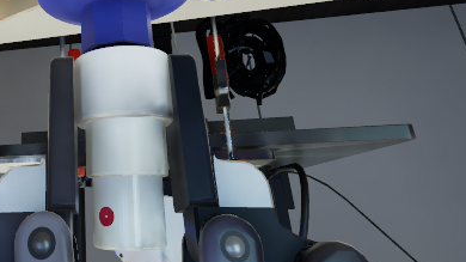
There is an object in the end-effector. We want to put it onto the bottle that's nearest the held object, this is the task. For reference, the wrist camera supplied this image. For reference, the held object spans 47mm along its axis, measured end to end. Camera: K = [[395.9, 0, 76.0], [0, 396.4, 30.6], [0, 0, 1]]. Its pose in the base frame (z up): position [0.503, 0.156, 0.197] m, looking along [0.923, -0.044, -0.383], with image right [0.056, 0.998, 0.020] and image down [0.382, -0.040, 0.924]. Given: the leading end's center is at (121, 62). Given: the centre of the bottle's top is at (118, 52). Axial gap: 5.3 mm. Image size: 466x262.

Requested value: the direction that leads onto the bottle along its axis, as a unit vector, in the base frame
[0.00, 0.00, -1.00]
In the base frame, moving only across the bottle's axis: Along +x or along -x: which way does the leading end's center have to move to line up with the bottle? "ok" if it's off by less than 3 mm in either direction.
+x
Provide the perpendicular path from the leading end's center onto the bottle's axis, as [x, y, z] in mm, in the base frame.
[7.0, -0.3, 0.0]
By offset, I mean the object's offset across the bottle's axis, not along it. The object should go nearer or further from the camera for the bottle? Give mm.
Further, 6.9 mm.
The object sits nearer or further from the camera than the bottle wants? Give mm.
Nearer, 6.9 mm.
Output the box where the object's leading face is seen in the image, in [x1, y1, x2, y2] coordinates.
[73, 44, 169, 76]
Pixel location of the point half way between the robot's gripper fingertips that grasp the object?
(121, 70)
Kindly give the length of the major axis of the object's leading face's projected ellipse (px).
96
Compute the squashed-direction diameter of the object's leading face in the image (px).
31
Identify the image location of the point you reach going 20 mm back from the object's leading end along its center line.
(125, 133)
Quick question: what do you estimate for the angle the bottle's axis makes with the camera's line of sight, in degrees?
70.9
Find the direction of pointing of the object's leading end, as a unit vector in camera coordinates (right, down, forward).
[-0.01, -0.92, 0.40]
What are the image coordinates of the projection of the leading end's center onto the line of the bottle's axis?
(119, 69)
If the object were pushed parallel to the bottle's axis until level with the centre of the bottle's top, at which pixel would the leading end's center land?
(120, 45)
